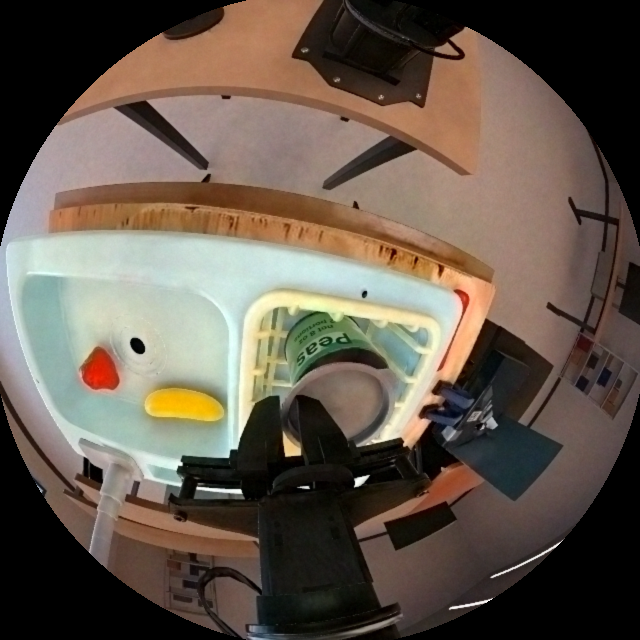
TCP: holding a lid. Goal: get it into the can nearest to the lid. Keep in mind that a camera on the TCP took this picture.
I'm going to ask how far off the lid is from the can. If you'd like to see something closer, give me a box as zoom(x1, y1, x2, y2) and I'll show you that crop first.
zoom(210, 250, 430, 470)
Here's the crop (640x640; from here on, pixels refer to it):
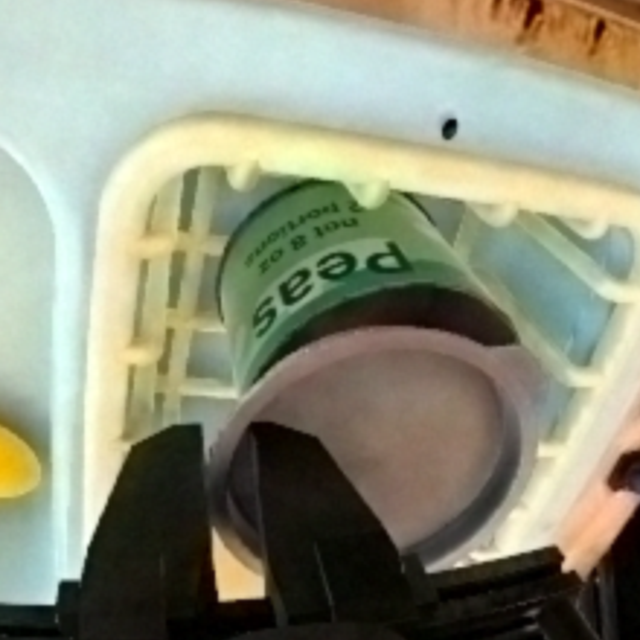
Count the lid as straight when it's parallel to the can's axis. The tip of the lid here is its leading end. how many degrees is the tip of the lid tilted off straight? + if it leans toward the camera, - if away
-9°
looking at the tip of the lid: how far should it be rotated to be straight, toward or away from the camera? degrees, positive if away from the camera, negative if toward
-9°
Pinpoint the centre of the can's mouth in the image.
[390, 408]
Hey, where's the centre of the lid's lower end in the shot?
[368, 453]
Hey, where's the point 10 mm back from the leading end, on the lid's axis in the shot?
[380, 483]
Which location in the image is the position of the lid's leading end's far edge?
[409, 540]
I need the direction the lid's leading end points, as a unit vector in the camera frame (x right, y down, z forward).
[-0.17, -0.25, 0.95]
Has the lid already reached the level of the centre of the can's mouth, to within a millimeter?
No
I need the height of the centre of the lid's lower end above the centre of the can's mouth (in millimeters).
10 mm
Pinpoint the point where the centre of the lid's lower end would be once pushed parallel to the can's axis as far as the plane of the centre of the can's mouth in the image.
[355, 420]
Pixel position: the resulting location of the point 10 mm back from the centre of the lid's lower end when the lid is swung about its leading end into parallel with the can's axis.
[382, 488]
